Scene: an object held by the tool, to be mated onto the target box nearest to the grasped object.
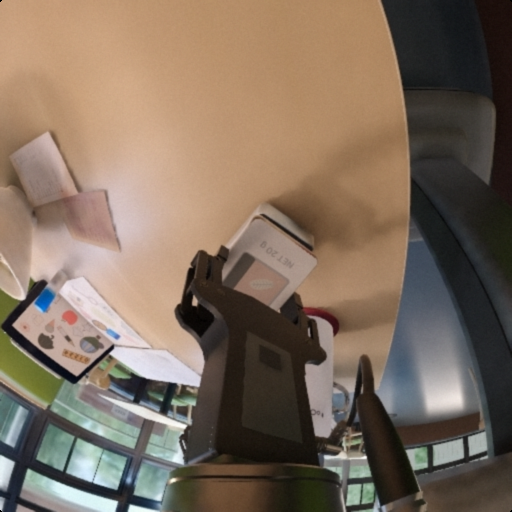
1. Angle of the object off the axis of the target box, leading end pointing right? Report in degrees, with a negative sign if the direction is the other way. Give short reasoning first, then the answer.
Leading end at (255, 277)
10 mm back along its center line: (255, 283)
If it were straight, that would be at (253, 287)
The difference has a component of 1.4 px right
At about 1.28 px/mm, that's 1.4 / 1.28 = 1.1 mm
Its rear end leans asin(1.1 / 10) = 6° that way, so its leading end points left
So: -6

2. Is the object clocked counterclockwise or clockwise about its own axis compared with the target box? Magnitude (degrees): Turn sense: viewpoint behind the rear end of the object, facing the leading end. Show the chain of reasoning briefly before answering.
Across its leading end, its midline runs from (223, 257) to (284, 296)
Matched to the target box, that would run from (223, 257) to (284, 296)
So it's rolled about 0°
So: 0°

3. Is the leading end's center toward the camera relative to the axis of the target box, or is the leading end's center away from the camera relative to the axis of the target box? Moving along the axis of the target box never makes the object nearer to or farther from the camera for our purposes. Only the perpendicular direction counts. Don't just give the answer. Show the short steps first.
Leading end at (255, 277), target box at (259, 259)
Gap along the axis ≈ 28.0 mm
Pushed straight on, it lands at (260, 255)
Its miss has a component of 5.0 px toward the camera
Scale that way ≈ 0.8 px/mm
Offset = 5.0 / 0.8 = 6.2 mm
So: Toward

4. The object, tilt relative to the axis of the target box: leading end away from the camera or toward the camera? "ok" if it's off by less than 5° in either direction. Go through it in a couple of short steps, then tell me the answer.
If it were straight, the object would be seen about 48° from end-on
It's seen about 25° from end-on
Its rear end leans 48 - 25 = 23° toward the camera, so its leading end points away from the camera
So: Away

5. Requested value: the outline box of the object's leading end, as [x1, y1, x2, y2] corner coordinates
[195, 211, 318, 331]

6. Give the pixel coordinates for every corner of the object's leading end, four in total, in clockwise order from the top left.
(256, 211), (318, 256), (254, 331), (195, 296)

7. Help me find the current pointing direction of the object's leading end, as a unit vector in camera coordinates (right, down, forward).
[-0.02, -0.35, 0.94]

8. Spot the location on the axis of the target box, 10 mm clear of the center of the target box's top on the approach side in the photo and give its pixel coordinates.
(257, 267)

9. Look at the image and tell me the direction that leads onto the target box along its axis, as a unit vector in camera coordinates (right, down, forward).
[0.16, -0.67, 0.73]
